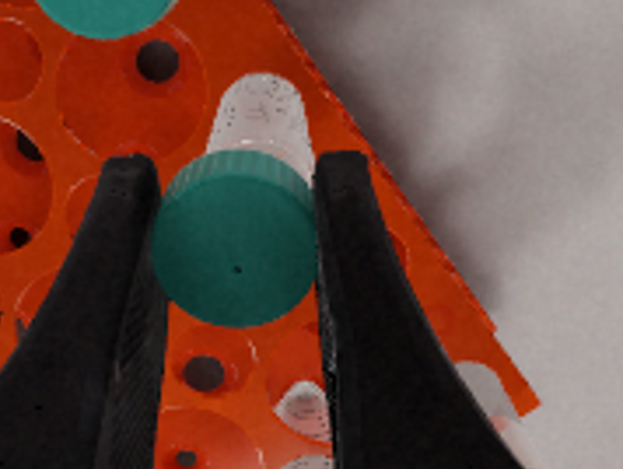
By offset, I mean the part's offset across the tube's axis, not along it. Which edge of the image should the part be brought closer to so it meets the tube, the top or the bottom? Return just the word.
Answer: top
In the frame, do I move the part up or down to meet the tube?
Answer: up
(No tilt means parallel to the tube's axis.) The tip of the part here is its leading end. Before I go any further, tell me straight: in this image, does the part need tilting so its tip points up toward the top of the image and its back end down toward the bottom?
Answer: No
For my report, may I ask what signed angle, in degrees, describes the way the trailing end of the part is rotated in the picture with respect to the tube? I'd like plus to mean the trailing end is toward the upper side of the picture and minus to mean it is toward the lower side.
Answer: -6°
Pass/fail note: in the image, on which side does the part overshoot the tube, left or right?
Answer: Left
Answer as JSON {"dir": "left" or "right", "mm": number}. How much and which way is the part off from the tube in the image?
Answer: {"dir": "left", "mm": 2.4}
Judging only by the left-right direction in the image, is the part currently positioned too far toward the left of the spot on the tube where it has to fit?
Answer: Yes
